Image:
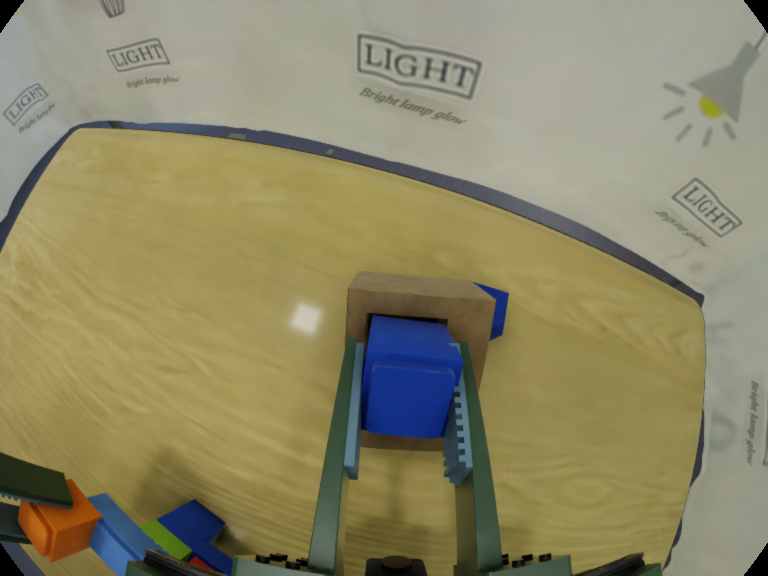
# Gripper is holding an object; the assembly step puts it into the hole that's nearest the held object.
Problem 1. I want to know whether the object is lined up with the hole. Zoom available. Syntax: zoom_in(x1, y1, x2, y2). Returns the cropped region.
zoom_in(290, 260, 460, 430)
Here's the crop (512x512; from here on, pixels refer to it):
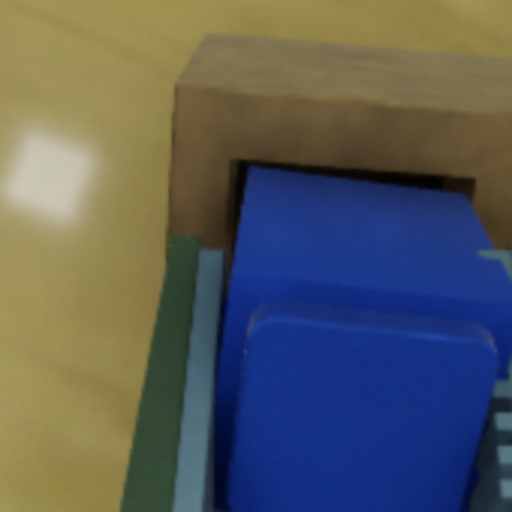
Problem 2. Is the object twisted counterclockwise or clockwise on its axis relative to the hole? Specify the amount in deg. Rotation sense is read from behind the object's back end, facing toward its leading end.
Clockwise, 3°
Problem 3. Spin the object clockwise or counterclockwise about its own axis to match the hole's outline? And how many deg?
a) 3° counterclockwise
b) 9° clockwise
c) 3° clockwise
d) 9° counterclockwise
a
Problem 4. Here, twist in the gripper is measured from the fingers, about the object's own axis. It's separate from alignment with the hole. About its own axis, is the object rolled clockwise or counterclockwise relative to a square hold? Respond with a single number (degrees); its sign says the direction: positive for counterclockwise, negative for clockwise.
-5
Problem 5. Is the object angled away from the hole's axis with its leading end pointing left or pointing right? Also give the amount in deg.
0°
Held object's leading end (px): (342, 281)
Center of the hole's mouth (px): (342, 282)
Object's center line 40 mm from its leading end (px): (357, 422)
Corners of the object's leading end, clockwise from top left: (249, 165), (466, 193), (426, 384), (223, 360)
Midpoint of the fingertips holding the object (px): (349, 300)
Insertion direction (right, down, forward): [0.02, -0.20, 0.98]
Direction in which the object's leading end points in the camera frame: [0.01, -0.20, 0.98]
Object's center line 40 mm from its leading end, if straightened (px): (356, 422)
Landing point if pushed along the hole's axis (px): (341, 279)
